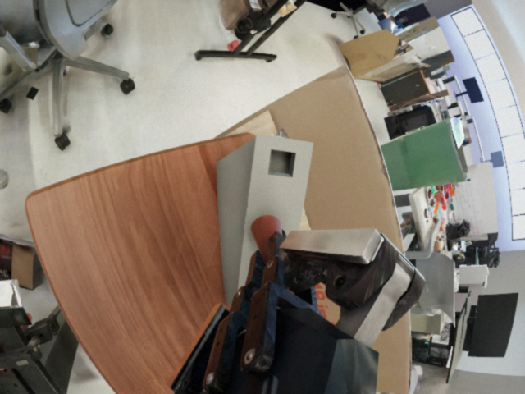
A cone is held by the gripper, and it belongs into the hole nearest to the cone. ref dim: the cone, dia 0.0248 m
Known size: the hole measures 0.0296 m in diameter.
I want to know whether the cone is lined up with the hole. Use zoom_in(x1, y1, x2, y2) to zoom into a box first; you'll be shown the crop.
zoom_in(220, 150, 330, 260)
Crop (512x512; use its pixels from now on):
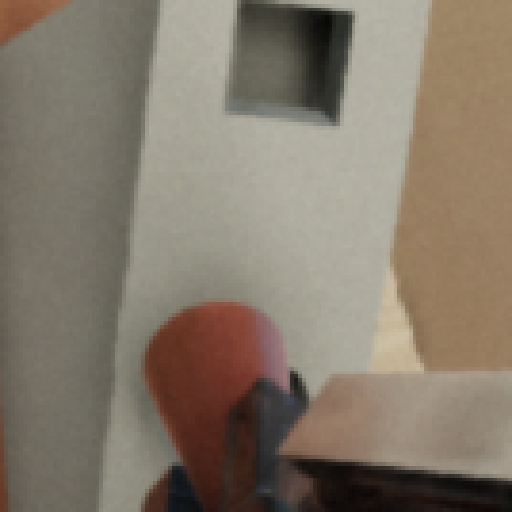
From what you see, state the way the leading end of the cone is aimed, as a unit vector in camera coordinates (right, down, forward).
[-0.15, -0.47, 0.87]
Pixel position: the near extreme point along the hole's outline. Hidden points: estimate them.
(230, 346)
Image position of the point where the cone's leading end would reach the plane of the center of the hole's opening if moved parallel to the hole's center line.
(213, 328)
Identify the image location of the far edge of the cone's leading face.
(217, 418)
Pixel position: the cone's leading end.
(215, 362)
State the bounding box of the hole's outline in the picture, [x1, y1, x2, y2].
[158, 347, 312, 488]
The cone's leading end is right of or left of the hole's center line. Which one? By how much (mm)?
2.8 mm left
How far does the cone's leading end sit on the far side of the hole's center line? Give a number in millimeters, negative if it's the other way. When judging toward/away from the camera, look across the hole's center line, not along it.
-18.8
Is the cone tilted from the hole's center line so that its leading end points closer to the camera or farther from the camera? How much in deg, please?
17° closer
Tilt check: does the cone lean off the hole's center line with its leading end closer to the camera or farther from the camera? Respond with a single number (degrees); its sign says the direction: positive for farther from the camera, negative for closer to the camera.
-17
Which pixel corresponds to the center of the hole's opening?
(235, 419)
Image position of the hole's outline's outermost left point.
(158, 425)
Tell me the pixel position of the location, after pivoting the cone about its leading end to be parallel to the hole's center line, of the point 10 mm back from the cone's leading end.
(216, 382)
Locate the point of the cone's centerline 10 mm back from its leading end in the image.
(225, 397)
